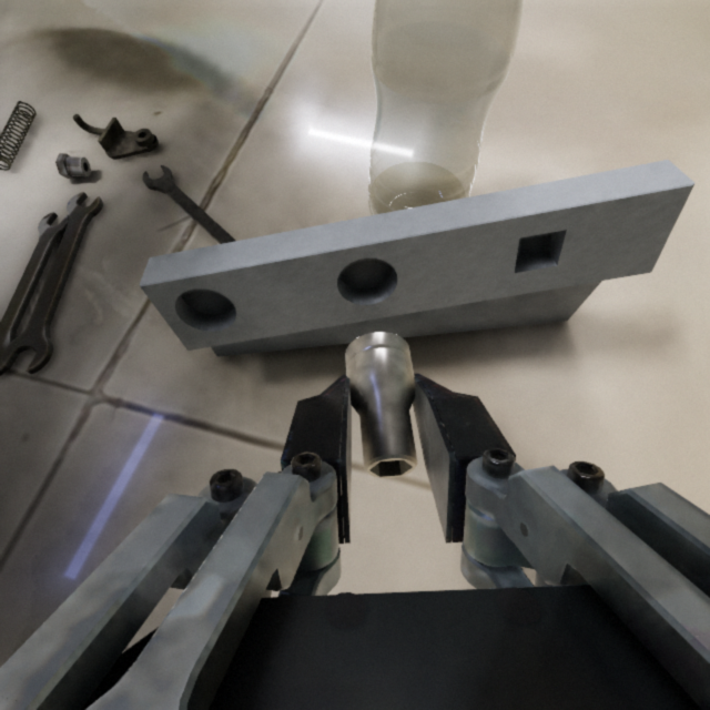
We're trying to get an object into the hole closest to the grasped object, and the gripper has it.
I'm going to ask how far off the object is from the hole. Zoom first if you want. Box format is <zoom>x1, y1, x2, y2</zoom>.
<zoom>150, 180, 520, 550</zoom>
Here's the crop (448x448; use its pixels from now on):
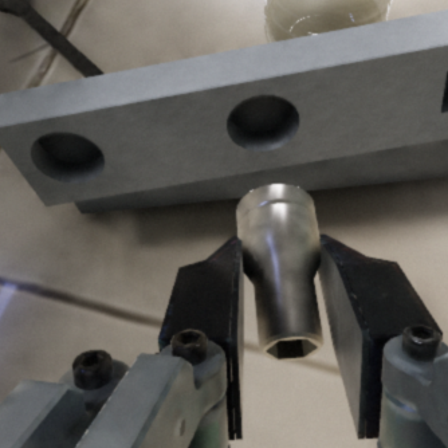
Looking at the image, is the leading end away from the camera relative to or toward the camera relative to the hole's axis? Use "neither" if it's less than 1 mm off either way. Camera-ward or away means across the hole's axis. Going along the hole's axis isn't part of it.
toward
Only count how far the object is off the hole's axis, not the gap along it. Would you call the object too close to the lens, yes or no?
Yes
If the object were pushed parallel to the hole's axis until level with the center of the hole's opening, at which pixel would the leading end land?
(262, 116)
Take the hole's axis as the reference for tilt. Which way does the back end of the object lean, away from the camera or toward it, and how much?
Away from the camera, 2 degrees.
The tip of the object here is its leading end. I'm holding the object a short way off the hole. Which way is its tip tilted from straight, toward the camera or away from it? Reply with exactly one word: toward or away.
toward
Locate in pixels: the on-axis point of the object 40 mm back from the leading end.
(290, 340)
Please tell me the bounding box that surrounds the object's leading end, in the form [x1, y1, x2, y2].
[237, 179, 311, 225]
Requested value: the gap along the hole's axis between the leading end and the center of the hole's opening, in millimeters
37.0 mm
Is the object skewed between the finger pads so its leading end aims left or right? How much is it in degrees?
left, 3 deg
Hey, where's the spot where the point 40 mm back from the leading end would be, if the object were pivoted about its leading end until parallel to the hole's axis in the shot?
(293, 338)
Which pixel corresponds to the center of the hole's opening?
(263, 124)
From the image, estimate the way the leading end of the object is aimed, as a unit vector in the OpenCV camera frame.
[-0.06, -0.79, 0.61]
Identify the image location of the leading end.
(274, 203)
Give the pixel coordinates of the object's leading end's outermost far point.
(277, 225)
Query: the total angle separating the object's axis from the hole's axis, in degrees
2 deg
